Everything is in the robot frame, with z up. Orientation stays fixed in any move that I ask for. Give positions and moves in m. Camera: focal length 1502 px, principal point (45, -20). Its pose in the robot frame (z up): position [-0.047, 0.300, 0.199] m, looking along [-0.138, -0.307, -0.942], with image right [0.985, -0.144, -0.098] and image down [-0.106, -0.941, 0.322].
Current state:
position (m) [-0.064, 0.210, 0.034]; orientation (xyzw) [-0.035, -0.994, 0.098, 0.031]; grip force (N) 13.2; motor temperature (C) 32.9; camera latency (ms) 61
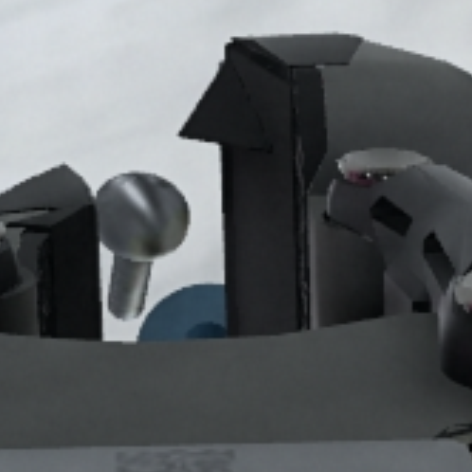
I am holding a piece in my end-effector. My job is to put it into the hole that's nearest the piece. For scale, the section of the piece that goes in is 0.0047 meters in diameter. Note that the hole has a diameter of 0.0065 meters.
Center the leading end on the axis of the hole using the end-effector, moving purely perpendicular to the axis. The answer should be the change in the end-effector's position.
[0.009, 0.001, -0.003]

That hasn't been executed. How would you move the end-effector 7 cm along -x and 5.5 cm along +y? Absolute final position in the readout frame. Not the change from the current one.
[-0.134, 0.265, 0.034]
